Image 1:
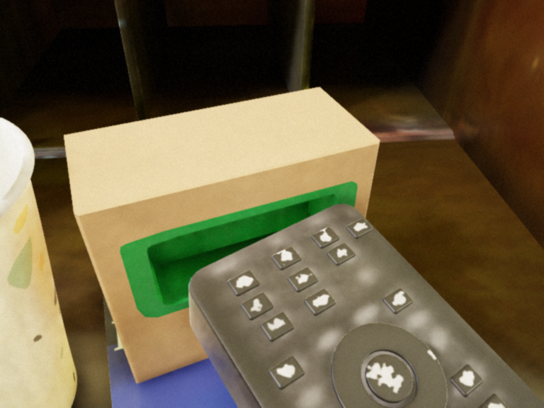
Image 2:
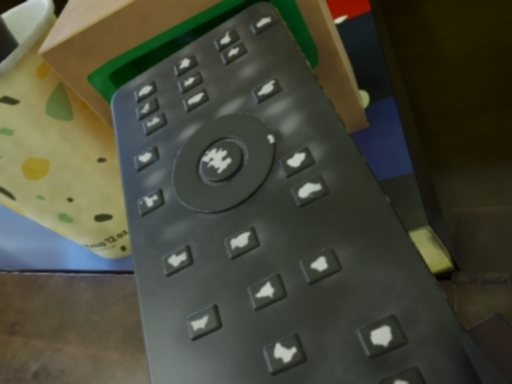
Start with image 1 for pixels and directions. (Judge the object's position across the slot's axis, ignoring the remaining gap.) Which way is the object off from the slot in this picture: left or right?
right
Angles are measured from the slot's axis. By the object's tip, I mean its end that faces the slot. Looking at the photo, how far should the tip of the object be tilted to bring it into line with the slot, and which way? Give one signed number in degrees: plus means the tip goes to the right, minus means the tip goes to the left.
7°
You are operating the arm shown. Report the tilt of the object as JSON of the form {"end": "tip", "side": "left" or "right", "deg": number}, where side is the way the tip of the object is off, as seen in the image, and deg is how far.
{"end": "tip", "side": "left", "deg": 7}
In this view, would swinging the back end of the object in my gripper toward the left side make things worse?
No
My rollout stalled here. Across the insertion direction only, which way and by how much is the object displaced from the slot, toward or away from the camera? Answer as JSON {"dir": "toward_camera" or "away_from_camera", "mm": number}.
{"dir": "toward_camera", "mm": 2.3}
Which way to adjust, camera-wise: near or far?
Far.
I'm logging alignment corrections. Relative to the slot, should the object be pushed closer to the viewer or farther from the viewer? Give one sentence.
It should be pushed farther from the viewer.
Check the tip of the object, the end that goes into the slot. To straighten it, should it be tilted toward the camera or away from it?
Away from it
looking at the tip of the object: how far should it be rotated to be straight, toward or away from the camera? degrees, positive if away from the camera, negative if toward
+15°
